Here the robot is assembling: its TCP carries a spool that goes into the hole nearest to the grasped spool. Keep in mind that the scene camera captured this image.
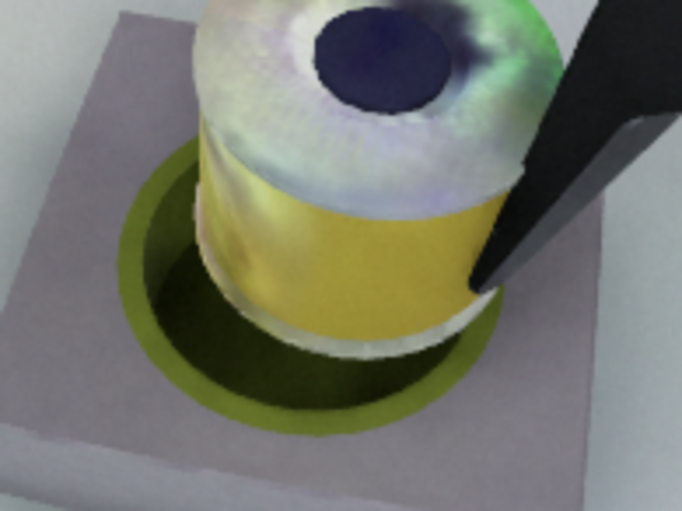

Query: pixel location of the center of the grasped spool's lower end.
[354, 219]
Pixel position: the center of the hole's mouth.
[312, 257]
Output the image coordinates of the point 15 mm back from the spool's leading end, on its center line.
[368, 139]
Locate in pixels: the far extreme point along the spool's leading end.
[366, 99]
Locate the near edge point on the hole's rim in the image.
[294, 410]
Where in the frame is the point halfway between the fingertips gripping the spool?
[349, 182]
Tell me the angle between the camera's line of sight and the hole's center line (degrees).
33
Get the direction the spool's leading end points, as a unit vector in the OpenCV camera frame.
[-0.14, 0.60, 0.79]
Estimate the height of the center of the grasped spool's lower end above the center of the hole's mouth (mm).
8.5
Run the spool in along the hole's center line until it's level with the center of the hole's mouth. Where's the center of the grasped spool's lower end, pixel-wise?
[349, 258]
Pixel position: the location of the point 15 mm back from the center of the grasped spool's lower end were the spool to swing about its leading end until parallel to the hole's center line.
[365, 140]
